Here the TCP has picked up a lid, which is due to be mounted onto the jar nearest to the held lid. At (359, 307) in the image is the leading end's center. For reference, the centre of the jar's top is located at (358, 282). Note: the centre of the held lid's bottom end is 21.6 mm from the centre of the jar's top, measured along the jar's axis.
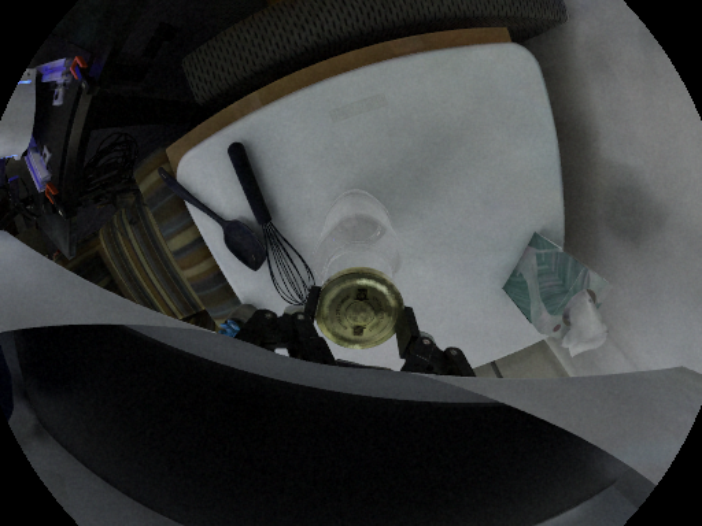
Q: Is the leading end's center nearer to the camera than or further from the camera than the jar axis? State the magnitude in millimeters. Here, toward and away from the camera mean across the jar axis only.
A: 9 mm further
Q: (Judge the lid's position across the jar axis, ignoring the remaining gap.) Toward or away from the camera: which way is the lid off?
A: Away from the camera
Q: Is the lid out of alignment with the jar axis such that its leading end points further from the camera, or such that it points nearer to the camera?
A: further
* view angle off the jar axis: 31 deg
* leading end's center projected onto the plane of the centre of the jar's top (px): (358, 291)
